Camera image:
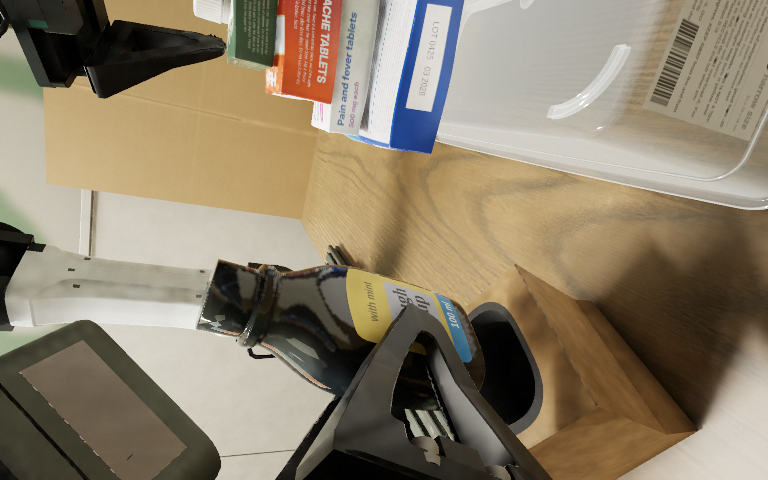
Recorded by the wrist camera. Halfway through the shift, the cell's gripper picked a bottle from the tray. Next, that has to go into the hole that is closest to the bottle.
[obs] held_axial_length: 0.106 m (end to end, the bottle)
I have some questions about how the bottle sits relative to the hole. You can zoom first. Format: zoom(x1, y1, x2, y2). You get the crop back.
zoom(130, 20, 590, 480)
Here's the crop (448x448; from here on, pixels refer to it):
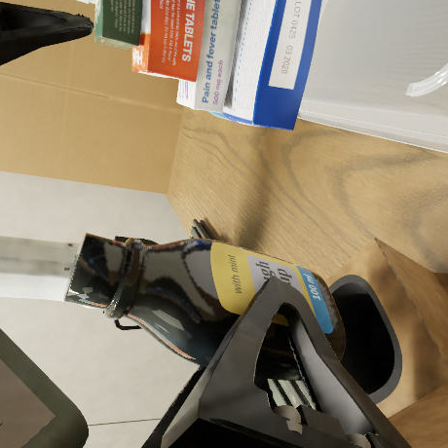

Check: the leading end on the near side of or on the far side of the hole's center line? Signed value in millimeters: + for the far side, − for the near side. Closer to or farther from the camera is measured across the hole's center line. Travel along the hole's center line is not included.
-2.6

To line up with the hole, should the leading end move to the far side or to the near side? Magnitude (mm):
Far side, 2.6 mm

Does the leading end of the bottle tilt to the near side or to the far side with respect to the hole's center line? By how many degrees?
Near side, 5°

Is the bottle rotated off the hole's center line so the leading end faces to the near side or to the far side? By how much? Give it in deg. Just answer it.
Near side, 5°

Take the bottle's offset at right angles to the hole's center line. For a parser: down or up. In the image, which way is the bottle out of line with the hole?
down

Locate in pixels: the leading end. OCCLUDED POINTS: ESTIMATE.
(318,323)

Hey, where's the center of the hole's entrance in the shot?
(354,334)

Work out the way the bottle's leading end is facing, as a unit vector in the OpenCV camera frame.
[0.86, 0.30, 0.42]

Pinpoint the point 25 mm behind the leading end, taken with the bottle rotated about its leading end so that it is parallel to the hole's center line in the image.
(276,306)

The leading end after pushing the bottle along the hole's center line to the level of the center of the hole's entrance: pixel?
(357,339)
